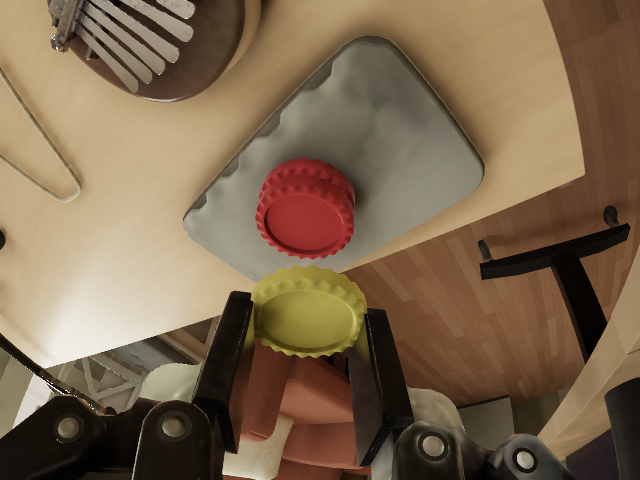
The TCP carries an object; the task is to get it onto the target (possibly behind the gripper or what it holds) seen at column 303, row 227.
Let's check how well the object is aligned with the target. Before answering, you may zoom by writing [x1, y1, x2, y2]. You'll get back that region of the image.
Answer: [220, 120, 440, 340]
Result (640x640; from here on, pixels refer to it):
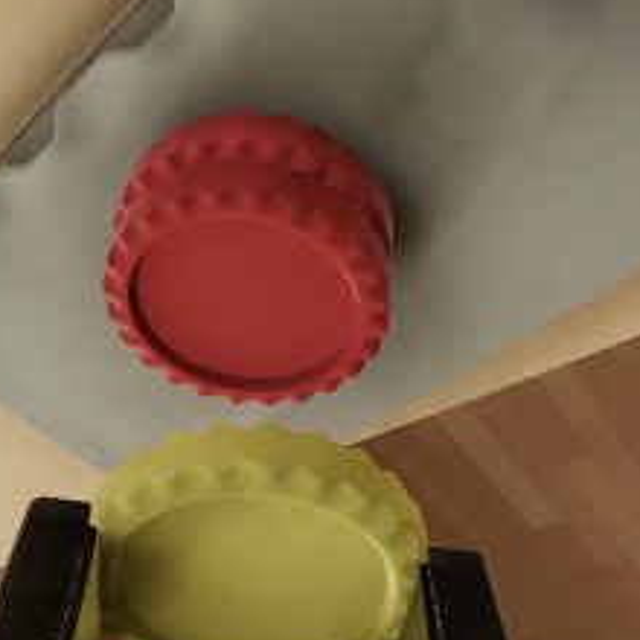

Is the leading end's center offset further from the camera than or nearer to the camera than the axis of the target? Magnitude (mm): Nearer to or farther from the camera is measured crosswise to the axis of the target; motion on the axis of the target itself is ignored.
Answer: 3.4 mm further

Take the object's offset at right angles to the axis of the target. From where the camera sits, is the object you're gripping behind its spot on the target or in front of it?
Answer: Behind

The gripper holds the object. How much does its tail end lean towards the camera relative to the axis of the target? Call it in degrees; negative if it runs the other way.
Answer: 9.4

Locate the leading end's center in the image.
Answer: [254, 547]

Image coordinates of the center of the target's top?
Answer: [243, 311]

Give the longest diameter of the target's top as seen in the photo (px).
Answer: 290

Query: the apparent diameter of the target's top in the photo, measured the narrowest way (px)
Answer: 210

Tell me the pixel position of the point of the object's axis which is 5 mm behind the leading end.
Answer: [252, 588]

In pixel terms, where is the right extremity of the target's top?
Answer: [387, 336]

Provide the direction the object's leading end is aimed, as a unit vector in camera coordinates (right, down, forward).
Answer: [0.02, -0.60, 0.80]

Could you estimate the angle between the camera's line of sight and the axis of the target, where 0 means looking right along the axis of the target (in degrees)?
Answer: 44.0

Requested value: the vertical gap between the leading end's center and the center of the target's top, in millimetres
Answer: 27.5

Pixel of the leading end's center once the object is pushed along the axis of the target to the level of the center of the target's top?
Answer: [285, 340]

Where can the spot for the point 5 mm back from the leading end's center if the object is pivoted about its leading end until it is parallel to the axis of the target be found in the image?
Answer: [248, 593]
